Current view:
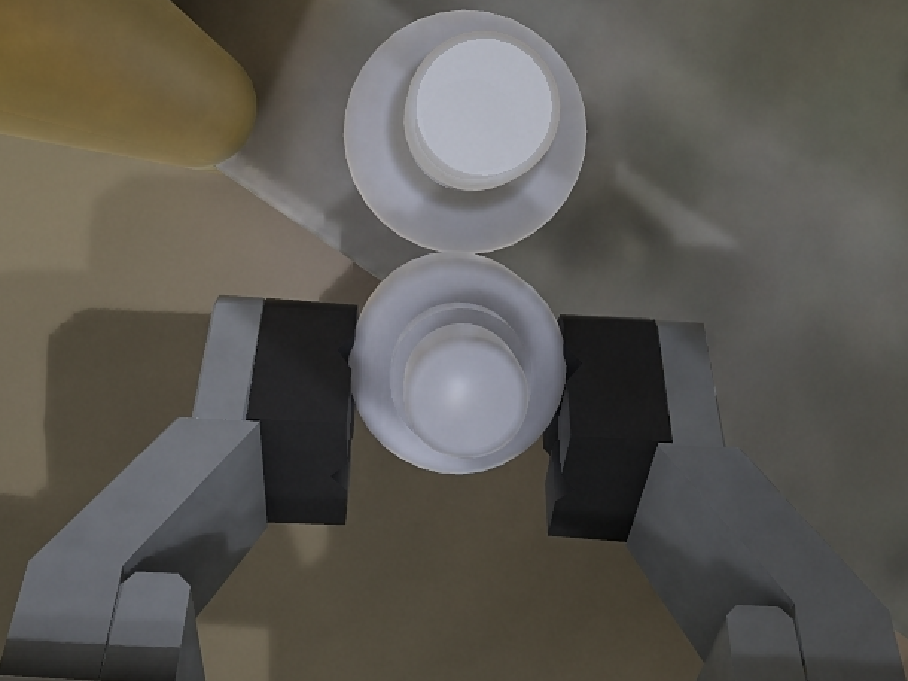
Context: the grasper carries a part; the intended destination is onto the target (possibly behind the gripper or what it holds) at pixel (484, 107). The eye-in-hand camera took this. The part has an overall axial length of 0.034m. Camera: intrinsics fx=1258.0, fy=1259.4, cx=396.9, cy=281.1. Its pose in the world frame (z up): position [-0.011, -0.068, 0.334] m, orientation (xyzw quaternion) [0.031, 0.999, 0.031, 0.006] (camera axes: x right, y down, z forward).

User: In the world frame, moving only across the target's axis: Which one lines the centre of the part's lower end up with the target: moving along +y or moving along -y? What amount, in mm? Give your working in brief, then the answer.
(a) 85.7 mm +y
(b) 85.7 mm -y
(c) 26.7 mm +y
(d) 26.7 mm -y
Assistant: Move right ≈ 3.6 mm, along [-1.00, 0.06, 0.00]
Move toward the bottom of the picture ≈ -26.9 mm, along [0.06, 1.00, 0.00]
y: 3.6 × 0.06 + -26.9 × 1.0 = -26.7 mm
Answer: d
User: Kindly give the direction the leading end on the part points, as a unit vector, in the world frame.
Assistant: [0.00, 0.00, -1.00]
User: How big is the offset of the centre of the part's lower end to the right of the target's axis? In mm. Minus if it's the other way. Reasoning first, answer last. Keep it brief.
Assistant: Leading end at (452,349), target at (484,107)
Gap along the axis ≈ 2.7 mm
Pushed straight on, it lands at (451,346)
Its miss has a component of 32.0 px left
Scale that way ≈ 8.88 px/mm
Offset = 32.0 / 8.88 = 3.6 mm
Answer: -3.6
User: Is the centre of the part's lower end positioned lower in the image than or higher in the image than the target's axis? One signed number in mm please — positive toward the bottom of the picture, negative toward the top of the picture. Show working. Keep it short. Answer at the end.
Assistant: Leading end at (452,349), target at (484,107)
Gap along the axis ≈ 2.7 mm
Pushed straight on, it lands at (451,346)
Its miss has a component of 239.4 px toward the bottom of the picture
Scale that way ≈ 8.89 px/mm
Offset = 239.4 / 8.89 = 26.9 mm
Answer: +26.9
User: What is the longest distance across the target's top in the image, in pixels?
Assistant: 148 px
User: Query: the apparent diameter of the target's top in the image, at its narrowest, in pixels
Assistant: 144 px
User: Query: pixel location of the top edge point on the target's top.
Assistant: (484,32)
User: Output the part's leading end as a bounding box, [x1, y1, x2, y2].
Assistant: [354, 251, 550, 446]
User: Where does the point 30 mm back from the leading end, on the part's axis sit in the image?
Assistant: (464,391)
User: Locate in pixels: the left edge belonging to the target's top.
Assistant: (410,107)
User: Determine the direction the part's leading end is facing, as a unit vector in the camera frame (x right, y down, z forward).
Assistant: [0.01, -0.07, 1.00]
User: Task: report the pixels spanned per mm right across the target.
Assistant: 8.9
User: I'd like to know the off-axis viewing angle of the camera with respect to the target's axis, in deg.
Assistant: 5°
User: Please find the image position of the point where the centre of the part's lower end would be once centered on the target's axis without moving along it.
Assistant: (485,105)
